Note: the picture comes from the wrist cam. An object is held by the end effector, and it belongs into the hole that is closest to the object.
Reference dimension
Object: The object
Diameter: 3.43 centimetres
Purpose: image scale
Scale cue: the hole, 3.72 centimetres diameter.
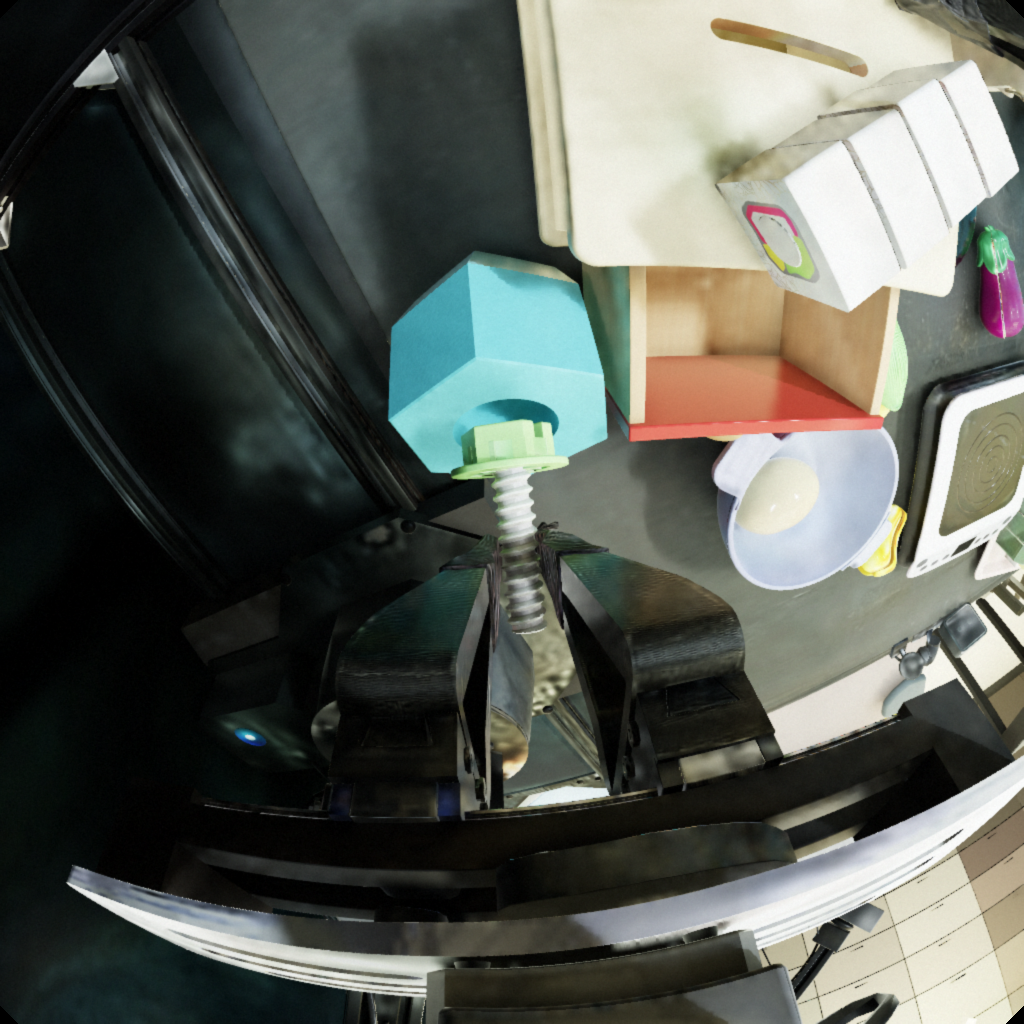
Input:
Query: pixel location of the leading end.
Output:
[505, 428]
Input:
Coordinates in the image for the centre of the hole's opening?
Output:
[506, 429]
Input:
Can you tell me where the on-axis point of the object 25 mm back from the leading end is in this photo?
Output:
[514, 513]
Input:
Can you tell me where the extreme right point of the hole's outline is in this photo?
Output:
[558, 423]
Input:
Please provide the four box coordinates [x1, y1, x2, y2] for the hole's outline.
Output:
[452, 398, 558, 455]
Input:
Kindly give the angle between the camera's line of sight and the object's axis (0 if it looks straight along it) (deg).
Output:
80
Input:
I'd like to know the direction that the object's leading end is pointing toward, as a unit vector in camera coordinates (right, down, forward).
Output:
[-0.12, -0.99, 0.00]
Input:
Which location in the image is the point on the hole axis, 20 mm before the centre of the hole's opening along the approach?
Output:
[512, 481]
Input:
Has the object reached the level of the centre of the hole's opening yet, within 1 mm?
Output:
no
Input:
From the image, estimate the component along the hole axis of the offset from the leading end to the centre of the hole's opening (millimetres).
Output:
14
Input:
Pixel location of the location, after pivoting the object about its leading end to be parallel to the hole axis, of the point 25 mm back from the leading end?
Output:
[514, 506]
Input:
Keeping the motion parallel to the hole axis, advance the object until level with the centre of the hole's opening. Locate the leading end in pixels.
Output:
[500, 390]
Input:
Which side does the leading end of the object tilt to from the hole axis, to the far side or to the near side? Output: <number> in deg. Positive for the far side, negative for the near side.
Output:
-22
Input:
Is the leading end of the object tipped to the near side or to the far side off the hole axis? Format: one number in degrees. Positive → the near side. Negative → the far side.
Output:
22
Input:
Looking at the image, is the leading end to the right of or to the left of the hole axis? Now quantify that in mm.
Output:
0 mm
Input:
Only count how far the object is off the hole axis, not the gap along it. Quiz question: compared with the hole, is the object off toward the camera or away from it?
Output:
Toward it
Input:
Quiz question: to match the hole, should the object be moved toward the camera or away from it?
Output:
Away from it
